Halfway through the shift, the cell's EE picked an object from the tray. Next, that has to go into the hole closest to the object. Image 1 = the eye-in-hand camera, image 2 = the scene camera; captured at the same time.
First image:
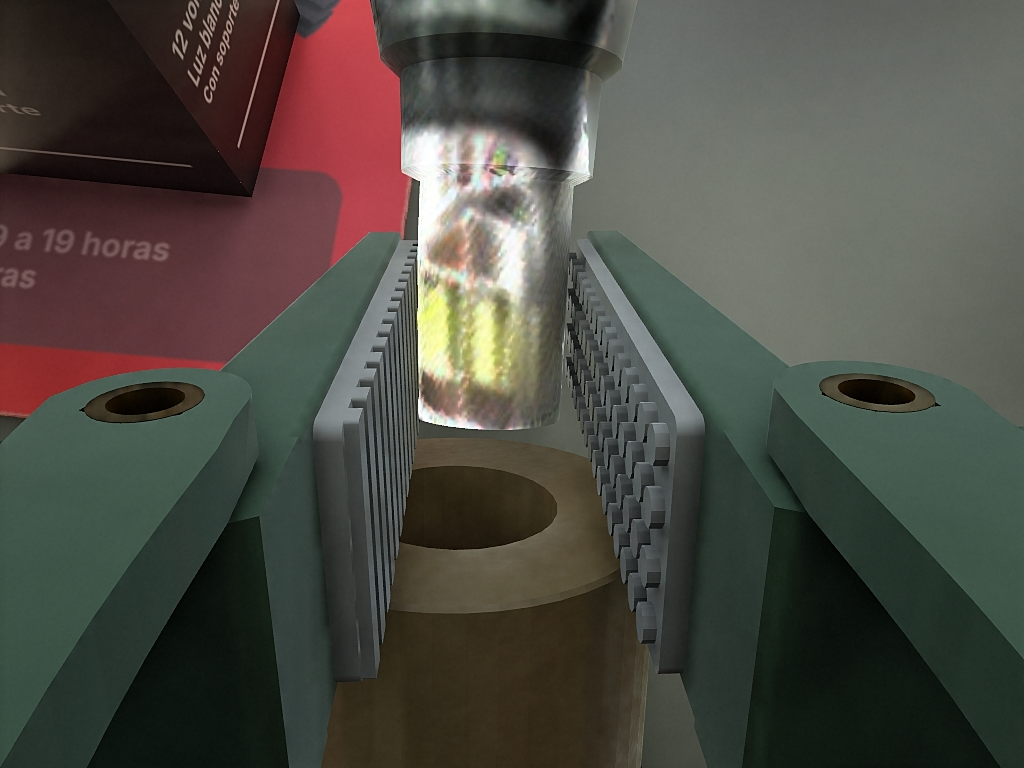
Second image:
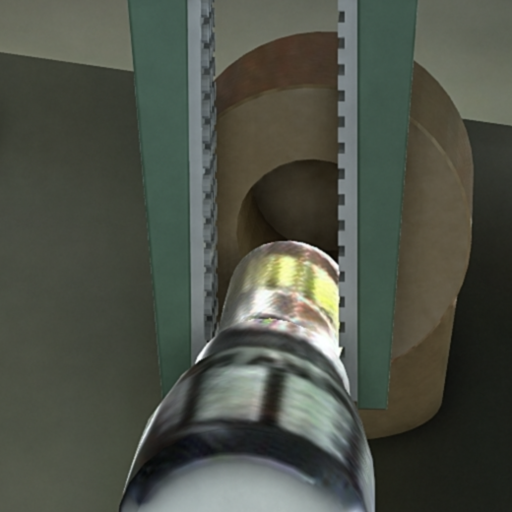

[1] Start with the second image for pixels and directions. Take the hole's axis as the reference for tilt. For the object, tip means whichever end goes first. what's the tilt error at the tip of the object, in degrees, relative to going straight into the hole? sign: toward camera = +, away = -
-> +8°
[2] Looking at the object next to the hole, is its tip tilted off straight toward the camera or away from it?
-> Its tip is tilted off toward the camera.
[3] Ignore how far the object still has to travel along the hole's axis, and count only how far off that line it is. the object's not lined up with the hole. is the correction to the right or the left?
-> to the right
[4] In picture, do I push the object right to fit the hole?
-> Yes
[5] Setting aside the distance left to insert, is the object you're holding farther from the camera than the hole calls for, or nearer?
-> Farther
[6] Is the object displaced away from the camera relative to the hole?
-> Yes
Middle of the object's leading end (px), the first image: [486, 416]
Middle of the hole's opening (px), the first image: [457, 502]
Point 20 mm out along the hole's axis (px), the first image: [458, 356]
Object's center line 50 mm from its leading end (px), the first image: [500, 39]
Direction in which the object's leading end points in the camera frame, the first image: [-0.04, 0.99, 0.13]
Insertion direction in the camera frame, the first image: [-0.02, 0.96, 0.27]
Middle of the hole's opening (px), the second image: [314, 235]
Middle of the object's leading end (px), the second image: [289, 295]
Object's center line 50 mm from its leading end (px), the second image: [260, 444]
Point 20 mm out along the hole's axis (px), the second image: [307, 273]
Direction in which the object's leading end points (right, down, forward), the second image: [0.15, -0.45, 0.88]
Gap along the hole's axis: 9.7 mm
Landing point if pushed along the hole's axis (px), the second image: [292, 276]
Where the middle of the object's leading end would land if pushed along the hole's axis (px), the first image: [485, 481]
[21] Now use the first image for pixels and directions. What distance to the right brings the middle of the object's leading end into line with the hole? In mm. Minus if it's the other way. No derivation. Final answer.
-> -3.8
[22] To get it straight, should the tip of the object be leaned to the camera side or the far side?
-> Lean it 8° to the far side.
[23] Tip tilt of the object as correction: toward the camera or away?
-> As correction, the tip should be tilted 8° away from the camera.
